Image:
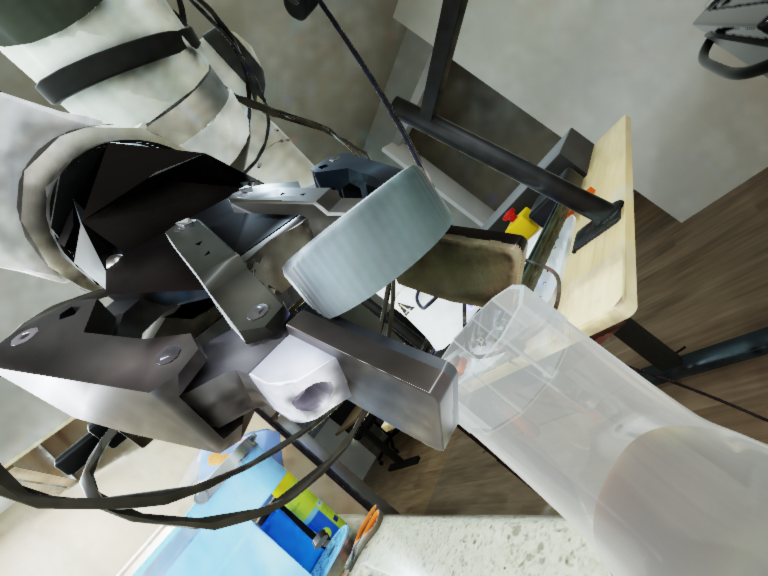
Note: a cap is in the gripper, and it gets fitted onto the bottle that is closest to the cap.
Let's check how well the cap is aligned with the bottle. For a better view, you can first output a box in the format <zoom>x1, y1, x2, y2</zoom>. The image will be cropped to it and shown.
<zoom>250, 120, 650, 520</zoom>
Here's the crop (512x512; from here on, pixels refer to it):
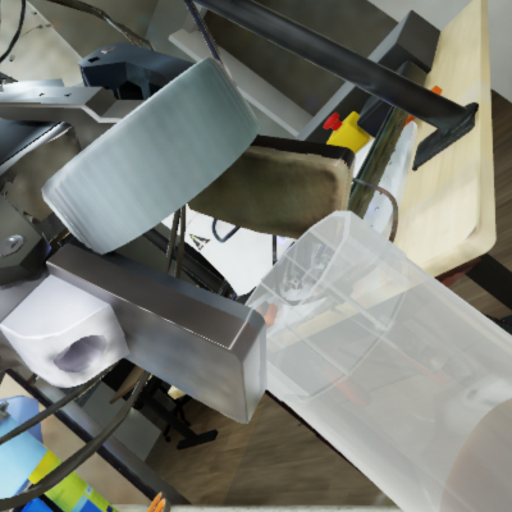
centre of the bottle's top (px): [284, 281]
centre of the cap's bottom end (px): [171, 187]
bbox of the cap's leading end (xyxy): [90, 123, 261, 256]
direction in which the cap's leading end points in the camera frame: [0.60, 0.77, 0.22]
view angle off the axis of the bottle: 76°
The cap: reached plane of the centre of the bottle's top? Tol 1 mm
no
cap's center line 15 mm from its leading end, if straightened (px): [113, 140]
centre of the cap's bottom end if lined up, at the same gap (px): [169, 189]
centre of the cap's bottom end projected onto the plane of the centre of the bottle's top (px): [286, 278]
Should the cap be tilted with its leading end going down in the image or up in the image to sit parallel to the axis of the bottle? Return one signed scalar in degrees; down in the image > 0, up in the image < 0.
-14
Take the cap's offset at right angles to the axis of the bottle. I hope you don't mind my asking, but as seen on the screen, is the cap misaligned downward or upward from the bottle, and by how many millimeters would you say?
Upward, 1 mm
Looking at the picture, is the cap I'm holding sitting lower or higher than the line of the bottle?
higher
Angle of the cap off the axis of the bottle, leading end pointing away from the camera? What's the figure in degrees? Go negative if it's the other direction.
+17
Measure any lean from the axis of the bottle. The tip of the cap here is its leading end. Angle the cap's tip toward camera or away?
toward
